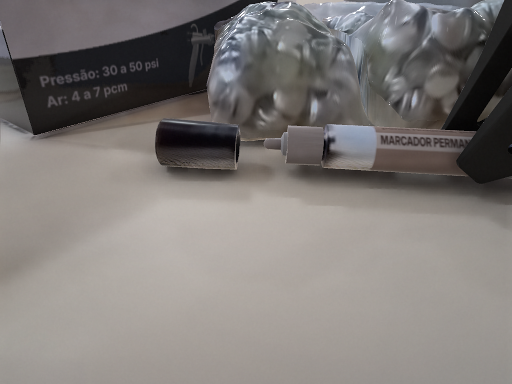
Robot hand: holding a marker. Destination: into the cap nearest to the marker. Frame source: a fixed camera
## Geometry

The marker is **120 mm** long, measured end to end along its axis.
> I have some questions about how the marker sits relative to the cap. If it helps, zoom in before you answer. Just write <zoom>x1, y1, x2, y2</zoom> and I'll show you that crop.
<zoom>210, 50, 360, 200</zoom>
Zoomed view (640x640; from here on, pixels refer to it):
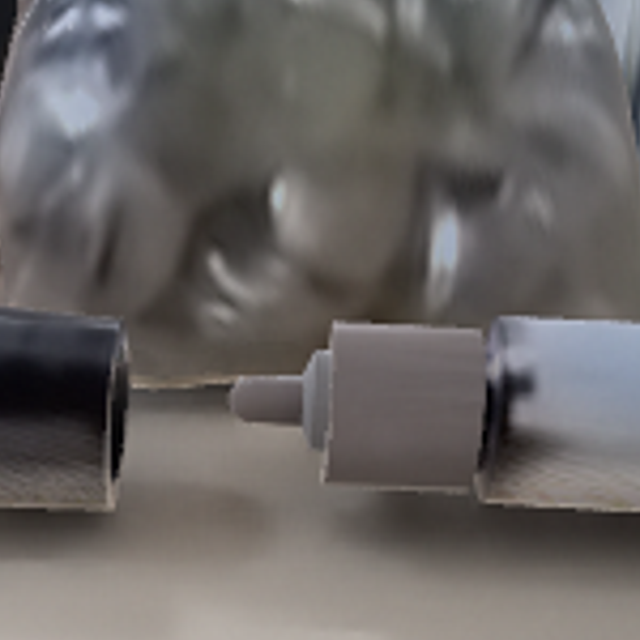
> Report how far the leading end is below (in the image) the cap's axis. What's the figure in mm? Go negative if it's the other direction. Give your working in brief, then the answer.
Leading end at (228, 399), cap at (117, 417)
Gap along the axis ≈ 10.6 mm
Pushed straight in, it lands at (120, 391)
Its miss has a component of 26.0 px toward the top of the picture
Scale that way ≈ 10.36 px/mm
Offset = 26.0 / 10.36 = 2.5 mm
Answer: -2.5
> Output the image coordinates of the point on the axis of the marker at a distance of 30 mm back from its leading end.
(539, 416)
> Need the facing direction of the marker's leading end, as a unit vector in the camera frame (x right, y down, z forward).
[-1.00, -0.06, 0.04]
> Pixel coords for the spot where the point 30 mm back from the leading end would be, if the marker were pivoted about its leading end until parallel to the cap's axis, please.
(539, 422)
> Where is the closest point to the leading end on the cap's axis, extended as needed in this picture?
(226, 425)
